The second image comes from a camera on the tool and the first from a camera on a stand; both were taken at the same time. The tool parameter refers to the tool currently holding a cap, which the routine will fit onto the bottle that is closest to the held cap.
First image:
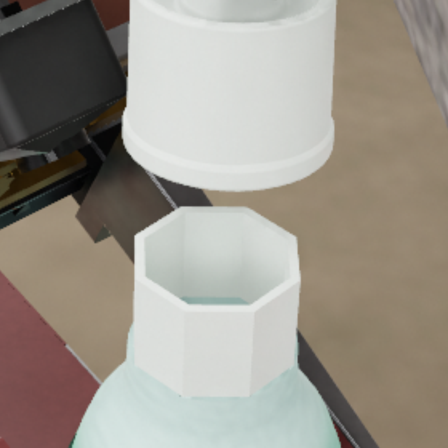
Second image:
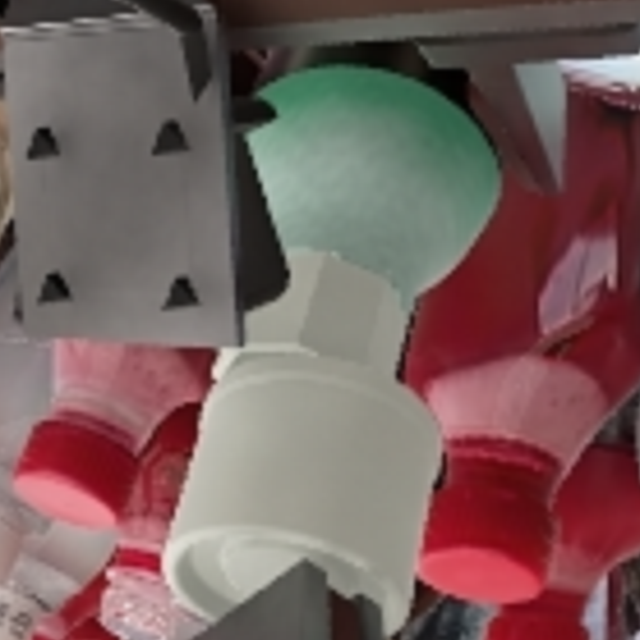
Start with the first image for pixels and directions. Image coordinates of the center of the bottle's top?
[216, 257]
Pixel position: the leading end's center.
[227, 145]
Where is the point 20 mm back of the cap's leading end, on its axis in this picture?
[232, 22]
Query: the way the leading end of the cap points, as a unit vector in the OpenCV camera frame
[-0.07, 0.82, 0.57]
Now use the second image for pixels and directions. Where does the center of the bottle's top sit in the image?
[297, 393]
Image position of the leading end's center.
[324, 426]
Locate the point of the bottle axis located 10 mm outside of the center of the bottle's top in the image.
[278, 451]
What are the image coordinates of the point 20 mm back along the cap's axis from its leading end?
[293, 554]
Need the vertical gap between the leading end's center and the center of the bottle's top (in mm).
10.7 mm
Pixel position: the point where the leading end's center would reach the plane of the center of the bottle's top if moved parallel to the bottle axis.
[343, 360]
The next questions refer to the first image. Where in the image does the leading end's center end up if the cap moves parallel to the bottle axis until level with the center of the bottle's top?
[225, 202]
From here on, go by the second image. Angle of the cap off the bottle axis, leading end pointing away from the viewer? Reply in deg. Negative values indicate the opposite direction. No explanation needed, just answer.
8
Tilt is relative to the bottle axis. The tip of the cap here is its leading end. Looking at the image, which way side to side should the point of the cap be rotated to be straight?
Right
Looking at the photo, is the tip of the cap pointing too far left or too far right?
It's pointing too far left.
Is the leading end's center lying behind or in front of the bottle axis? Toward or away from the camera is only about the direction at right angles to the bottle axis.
In front
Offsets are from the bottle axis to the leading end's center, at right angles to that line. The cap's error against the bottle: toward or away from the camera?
Toward
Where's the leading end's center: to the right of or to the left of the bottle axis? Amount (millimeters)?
Right, 4.9 mm
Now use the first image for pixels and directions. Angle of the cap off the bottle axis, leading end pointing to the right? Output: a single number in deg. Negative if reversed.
0
